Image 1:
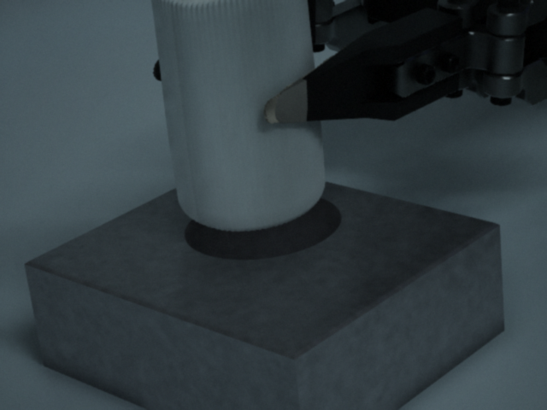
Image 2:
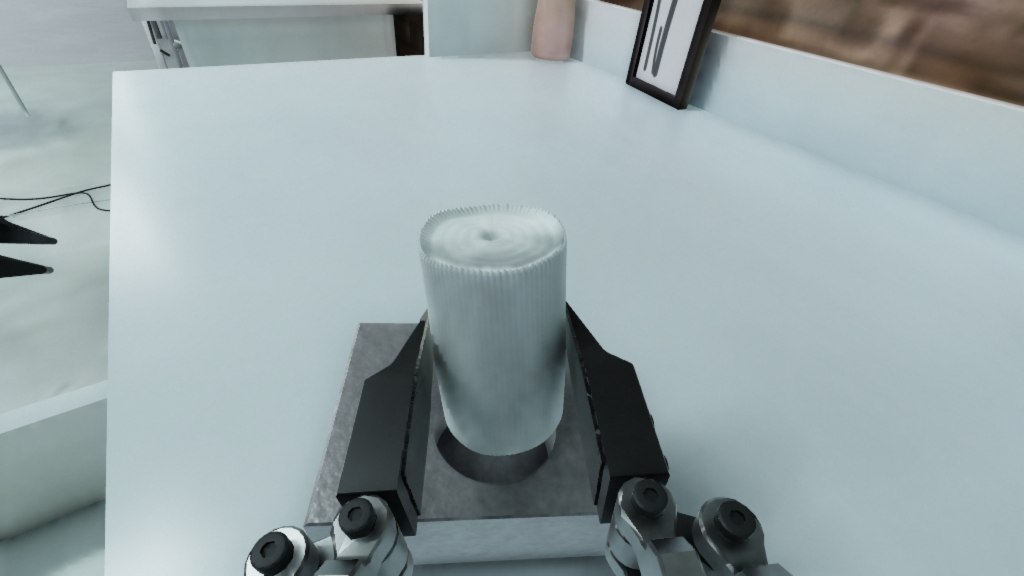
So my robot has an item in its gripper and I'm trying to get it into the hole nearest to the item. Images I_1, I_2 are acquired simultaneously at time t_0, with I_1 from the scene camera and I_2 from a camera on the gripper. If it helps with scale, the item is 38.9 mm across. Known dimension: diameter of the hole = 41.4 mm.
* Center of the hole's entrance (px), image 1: (262, 224)
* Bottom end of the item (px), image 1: (252, 195)
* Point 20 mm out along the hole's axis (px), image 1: (254, 153)
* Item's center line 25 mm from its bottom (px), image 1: (242, 110)
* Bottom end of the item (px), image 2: (503, 407)
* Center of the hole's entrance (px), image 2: (495, 423)
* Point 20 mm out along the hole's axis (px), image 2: (499, 384)
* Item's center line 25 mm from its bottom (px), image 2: (499, 348)
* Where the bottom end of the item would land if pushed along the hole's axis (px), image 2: (501, 422)
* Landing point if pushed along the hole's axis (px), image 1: (255, 223)

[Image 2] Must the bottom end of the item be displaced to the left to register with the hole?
Yes

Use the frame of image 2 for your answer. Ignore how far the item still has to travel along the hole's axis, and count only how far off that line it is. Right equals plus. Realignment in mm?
-2.2 mm

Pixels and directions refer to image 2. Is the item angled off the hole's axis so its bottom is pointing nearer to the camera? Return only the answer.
Yes

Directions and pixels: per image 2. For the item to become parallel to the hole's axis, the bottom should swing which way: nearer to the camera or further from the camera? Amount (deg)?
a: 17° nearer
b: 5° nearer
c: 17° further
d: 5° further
d

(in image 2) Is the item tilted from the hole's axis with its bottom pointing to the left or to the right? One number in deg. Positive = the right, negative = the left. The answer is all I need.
7

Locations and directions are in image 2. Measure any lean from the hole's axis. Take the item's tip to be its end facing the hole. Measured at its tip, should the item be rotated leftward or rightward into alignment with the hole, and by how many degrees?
Leftward, 7°

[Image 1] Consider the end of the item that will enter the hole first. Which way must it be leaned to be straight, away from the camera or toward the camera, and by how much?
Toward the camera, 9°

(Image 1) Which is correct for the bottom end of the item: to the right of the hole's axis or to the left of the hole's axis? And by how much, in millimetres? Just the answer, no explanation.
Left, 1.7 mm

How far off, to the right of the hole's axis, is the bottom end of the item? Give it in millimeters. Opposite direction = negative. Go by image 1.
-1.7
